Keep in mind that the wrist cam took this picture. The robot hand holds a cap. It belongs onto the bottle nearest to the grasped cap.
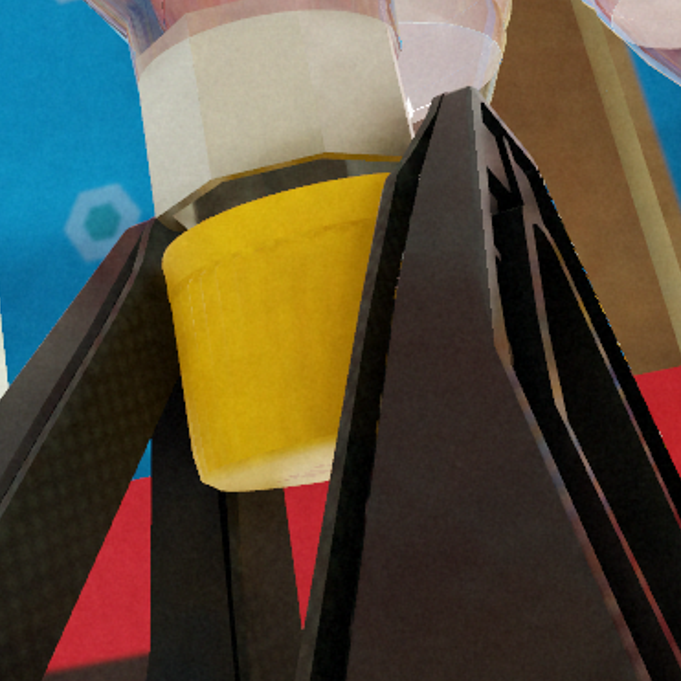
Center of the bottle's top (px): (295, 201)
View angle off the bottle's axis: 74°
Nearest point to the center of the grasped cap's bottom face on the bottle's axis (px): (304, 248)
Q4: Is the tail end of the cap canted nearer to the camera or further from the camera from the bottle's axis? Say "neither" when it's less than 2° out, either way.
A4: neither
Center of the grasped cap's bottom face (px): (337, 234)
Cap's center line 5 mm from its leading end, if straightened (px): (348, 289)
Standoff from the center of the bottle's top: 4.4 mm
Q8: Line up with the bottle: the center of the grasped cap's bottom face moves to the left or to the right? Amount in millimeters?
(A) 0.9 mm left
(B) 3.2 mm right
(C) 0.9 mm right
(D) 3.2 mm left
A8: D
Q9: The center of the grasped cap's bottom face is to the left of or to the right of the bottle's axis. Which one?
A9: Right
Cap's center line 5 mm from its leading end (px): (348, 289)
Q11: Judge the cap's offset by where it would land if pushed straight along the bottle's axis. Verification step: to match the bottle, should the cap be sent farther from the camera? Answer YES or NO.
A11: YES
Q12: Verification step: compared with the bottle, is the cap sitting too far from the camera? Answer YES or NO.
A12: NO
